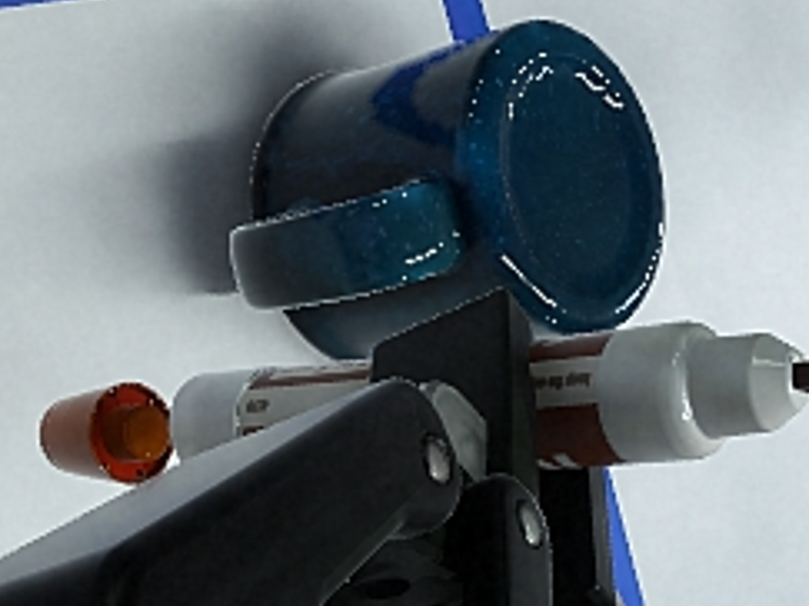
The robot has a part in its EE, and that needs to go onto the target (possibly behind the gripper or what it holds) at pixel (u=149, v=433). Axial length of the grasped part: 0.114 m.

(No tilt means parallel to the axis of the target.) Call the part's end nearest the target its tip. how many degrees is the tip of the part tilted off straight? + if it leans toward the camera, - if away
+4°

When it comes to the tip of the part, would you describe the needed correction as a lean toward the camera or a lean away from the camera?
Away

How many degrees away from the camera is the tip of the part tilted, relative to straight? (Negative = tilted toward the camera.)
-4°
